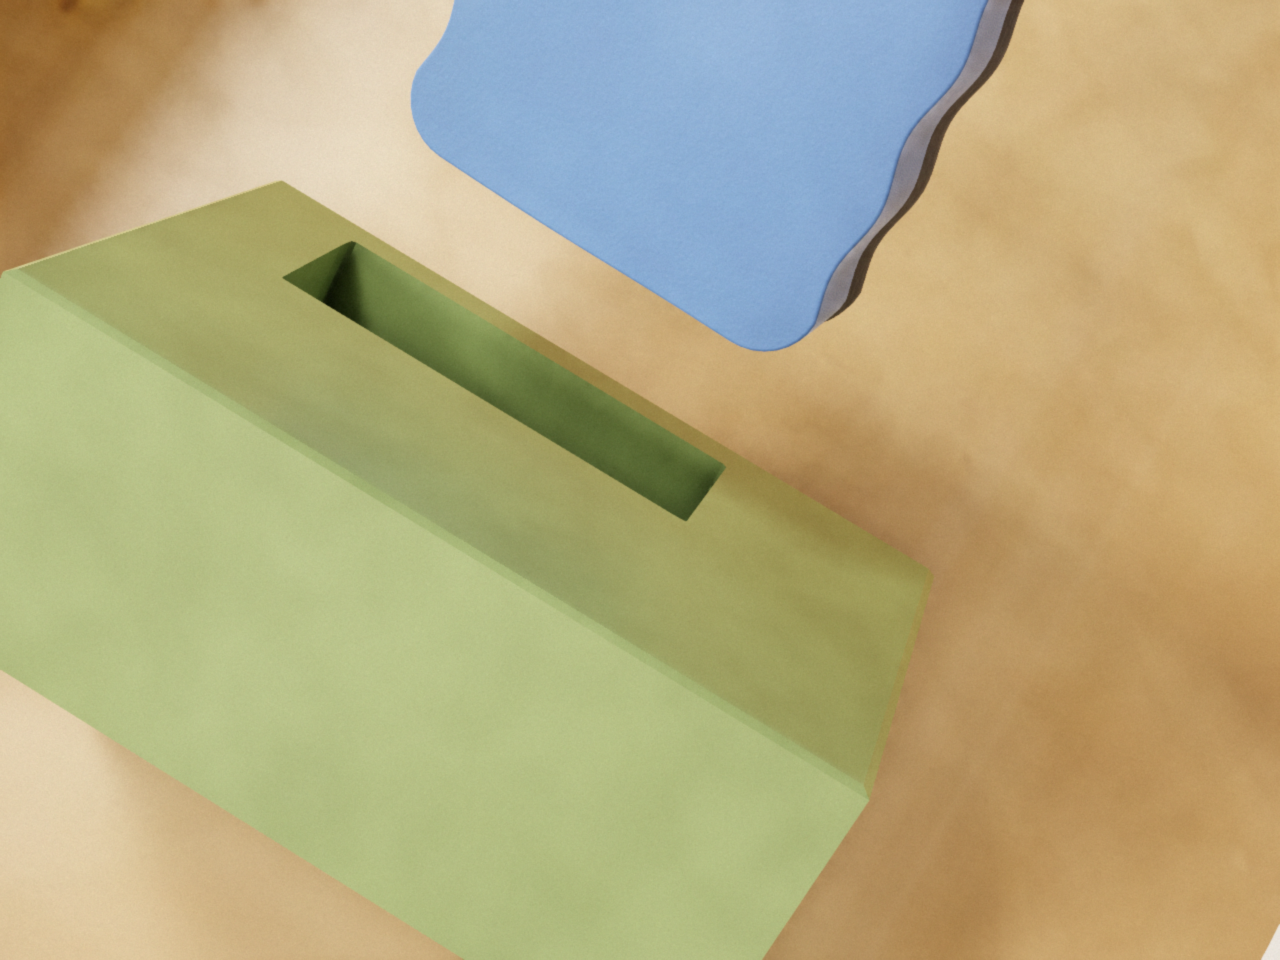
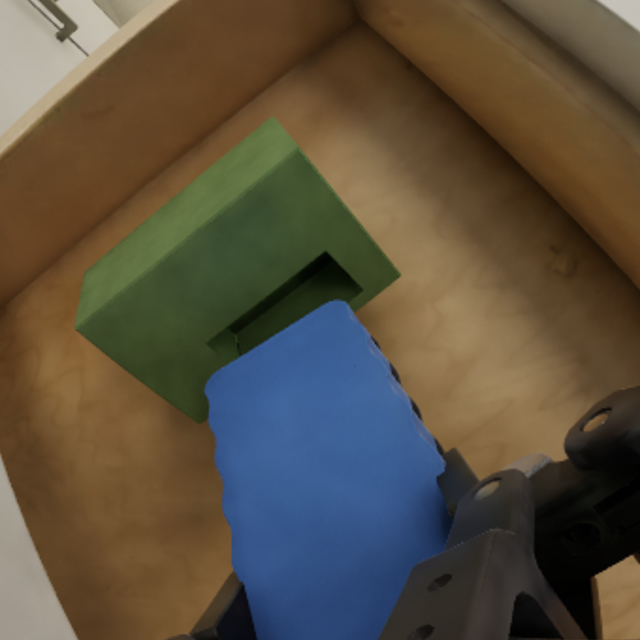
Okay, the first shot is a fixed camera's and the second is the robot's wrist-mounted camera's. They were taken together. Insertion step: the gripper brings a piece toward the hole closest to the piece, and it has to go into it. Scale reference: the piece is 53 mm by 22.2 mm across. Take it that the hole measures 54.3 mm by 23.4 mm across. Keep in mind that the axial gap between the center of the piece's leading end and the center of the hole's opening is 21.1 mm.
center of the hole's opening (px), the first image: (510, 373)
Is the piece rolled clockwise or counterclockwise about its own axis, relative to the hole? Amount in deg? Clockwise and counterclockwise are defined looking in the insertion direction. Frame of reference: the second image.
clockwise, 6°
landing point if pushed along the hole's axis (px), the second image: (275, 320)
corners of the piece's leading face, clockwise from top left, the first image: (403, 137), (485, 120), (811, 330), (758, 367)
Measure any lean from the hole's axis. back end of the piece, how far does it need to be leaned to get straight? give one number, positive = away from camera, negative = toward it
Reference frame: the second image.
+2°
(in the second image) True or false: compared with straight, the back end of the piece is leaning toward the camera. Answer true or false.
true
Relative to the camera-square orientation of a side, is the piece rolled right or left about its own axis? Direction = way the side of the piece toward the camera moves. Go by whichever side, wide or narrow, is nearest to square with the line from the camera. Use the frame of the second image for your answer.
left
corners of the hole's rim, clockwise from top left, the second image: (204, 343), (327, 249), (363, 290), (246, 378)
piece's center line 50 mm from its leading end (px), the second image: (331, 473)
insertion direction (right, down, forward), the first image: [-0.46, 0.81, 0.36]
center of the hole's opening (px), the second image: (284, 317)
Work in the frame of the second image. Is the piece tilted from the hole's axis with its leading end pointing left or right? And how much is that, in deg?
right, 1°
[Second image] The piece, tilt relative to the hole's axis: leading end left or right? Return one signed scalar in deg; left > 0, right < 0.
-1
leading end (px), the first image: (612, 236)
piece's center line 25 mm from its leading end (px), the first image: (718, 40)
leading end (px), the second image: (289, 357)
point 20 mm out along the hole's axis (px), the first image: (587, 228)
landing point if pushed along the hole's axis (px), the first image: (529, 390)
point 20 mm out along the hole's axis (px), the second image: (299, 352)
